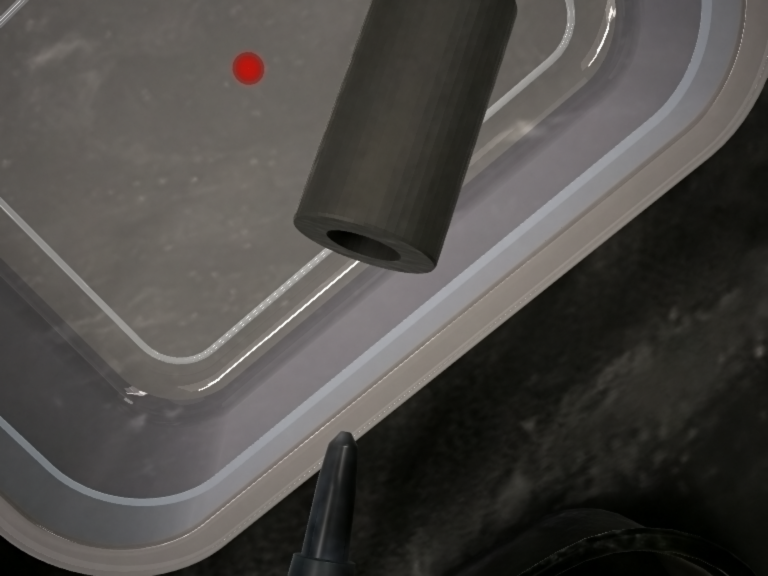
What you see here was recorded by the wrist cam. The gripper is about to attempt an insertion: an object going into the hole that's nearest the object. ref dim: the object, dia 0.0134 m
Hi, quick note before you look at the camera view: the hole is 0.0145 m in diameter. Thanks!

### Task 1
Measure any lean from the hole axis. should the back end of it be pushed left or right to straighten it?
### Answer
left

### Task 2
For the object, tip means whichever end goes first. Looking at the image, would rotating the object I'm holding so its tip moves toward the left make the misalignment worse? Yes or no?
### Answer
Yes

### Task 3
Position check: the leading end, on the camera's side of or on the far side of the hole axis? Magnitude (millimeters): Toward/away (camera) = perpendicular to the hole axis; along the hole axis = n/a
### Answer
7.3 mm to the far side

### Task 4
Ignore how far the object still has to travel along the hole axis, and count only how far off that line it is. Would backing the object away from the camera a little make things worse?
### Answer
Yes

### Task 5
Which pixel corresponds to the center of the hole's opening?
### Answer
(363, 245)

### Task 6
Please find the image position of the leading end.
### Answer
(345, 431)

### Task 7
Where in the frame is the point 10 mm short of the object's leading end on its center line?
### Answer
(336, 486)

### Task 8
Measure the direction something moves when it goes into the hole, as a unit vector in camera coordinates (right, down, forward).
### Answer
[0.31, -0.93, 0.20]

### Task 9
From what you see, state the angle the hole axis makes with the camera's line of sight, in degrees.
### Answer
76

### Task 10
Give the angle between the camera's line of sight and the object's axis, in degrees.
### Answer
88

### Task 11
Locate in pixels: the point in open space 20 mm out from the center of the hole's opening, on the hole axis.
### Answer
(328, 348)

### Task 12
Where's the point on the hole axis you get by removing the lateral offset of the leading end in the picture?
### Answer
(305, 416)

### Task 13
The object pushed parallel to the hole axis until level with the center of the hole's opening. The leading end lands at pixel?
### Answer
(399, 267)

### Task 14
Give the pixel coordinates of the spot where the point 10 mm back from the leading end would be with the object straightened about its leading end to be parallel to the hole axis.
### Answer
(328, 484)

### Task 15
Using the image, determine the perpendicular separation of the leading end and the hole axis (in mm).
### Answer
10.6
